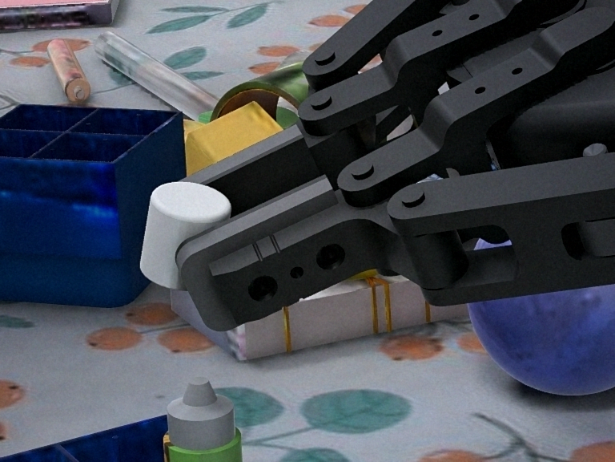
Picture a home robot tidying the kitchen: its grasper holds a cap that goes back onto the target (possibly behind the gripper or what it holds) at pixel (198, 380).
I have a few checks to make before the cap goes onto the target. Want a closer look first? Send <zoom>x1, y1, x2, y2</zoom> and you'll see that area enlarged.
<zoom>60, 160, 340, 440</zoom>
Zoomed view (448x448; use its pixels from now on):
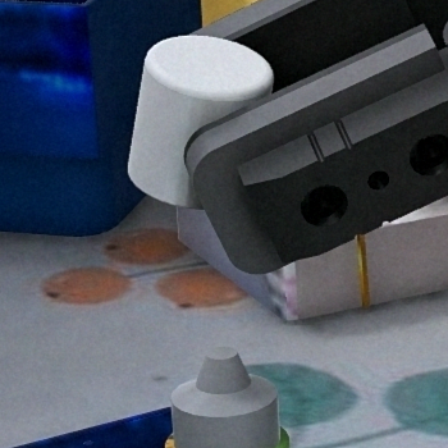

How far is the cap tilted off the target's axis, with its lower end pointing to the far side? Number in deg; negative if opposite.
8

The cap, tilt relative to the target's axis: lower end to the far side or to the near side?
far side

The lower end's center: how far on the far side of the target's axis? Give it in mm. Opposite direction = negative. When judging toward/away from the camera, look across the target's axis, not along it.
1.7

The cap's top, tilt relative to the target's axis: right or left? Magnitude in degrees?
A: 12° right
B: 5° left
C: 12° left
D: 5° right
A

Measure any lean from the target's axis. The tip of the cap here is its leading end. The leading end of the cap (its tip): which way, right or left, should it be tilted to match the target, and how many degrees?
Right, 12°
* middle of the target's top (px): (221, 353)
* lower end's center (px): (190, 178)
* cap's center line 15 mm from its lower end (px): (207, 84)
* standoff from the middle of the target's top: 26.0 mm
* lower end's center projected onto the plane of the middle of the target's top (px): (202, 349)
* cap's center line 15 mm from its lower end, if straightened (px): (184, 77)
